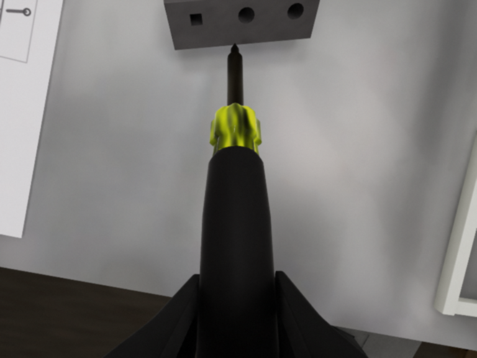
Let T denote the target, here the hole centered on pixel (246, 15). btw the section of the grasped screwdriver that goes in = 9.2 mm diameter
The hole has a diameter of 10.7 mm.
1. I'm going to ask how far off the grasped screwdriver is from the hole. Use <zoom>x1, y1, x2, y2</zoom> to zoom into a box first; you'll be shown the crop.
<zoom>170, 0, 280, 110</zoom>
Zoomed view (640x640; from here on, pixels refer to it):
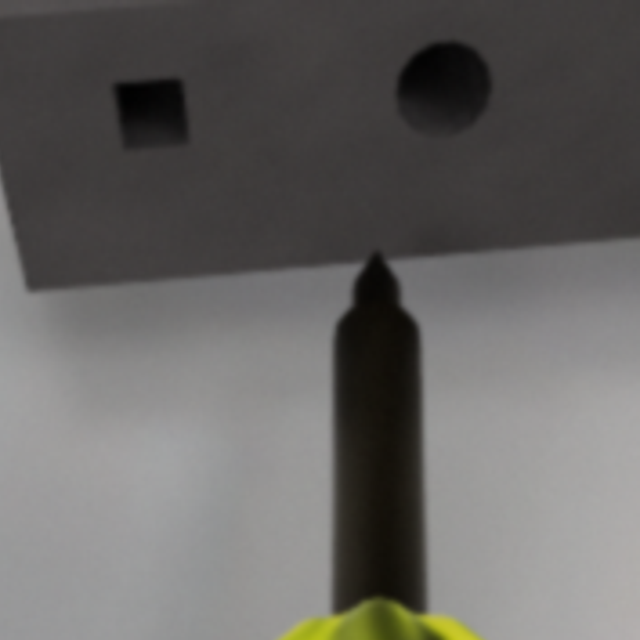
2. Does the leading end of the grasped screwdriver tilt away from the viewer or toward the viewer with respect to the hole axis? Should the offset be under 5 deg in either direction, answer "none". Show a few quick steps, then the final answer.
If it were straight, the grasped screwdriver would be seen about 37° from end-on
It's seen about 34° from end-on
Its rear end leans 37 - 34 = 3° toward the viewer, so its leading end points away from the viewer
So: none
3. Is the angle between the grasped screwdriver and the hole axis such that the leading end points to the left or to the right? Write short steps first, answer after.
Leading end at (376, 249)
50 mm back along its center line: (379, 586)
If it were straight, that would be at (441, 595)
The difference has a component of 57.8 px to the left
At about 10.68 px/mm, that's 57.8 / 10.68 = 5.4 mm
Its rear end leans asin(5.4 / 50) = 6° that way, so its leading end points to the right
So: right
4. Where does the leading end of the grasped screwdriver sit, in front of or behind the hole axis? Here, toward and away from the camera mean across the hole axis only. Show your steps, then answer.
Leading end at (376, 249), hole at (443, 90)
Gap along the axis ≈ 16.1 mm
Pushed straight in, it lands at (358, 156)
Its miss has a component of 40.2 px away from the viewer
Scale that way ≈ 8.57 px/mm
Offset = 40.2 / 8.57 = 4.7 mm
So: behind
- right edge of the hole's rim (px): (491, 77)
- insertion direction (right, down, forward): [-0.13, -0.88, 0.46]
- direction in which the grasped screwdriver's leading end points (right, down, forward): [-0.01, -0.87, 0.49]
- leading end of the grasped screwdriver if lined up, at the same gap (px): (465, 183)
